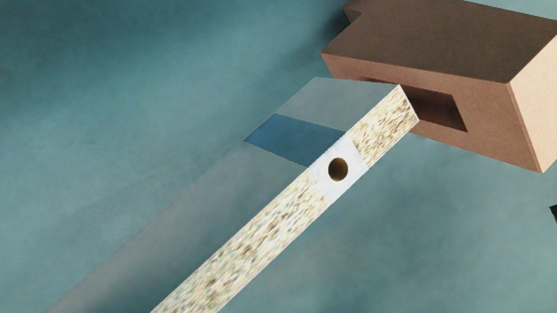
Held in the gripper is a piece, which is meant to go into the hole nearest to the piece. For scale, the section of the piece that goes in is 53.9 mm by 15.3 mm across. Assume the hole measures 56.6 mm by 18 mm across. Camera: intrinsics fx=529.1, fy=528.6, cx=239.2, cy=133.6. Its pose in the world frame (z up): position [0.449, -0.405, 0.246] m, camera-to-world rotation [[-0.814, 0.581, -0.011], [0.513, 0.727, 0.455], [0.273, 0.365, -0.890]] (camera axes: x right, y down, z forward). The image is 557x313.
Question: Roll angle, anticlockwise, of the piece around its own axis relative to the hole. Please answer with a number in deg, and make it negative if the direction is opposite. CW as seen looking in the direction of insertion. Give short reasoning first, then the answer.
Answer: Across its leading end, its midline runs from (351, 80) to (371, 111)
Matched to the hole, that would run from (353, 80) to (369, 111)
So it's rolled about 7° anticlockwise
Answer: 7
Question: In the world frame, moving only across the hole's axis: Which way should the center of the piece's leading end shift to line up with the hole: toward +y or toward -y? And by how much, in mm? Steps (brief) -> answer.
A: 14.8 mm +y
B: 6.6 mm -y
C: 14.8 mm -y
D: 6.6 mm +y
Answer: Move toward the bottom of the picture ≈ 12.0 mm, along [-0.13, 0.81, 0.57]
Move further from the camera ≈ 8.8 mm, along [0.18, 0.58, -0.79]
y: 12.0 × 0.81 + 8.8 × 0.58 = 14.8 mm
Answer: A
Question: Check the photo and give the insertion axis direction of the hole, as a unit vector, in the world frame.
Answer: [-0.98, 0.00, -0.22]
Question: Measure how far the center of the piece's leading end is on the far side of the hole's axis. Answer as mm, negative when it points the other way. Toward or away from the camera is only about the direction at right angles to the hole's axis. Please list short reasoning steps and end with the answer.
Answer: Leading end at (361, 96), hole at (402, 100)
Gap along the axis ≈ 15.2 mm
Pushed straight in, it lands at (388, 71)
Its miss has a component of 10.7 px nearer to the camera
Scale that way ≈ 1.23 px/mm
Offset = 10.7 / 1.23 = 8.7 mm
Answer: -8.7
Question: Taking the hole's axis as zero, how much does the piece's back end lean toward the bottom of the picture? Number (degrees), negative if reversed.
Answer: -1
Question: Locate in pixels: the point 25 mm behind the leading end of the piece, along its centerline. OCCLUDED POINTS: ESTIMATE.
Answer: (314, 138)
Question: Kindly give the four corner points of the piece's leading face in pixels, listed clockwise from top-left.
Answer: (315, 76), (399, 84), (419, 120), (333, 104)
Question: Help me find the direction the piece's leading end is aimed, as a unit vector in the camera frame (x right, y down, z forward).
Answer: [0.74, -0.64, 0.20]
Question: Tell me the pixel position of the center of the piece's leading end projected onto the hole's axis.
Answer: (376, 124)
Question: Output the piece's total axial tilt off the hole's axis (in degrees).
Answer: 1
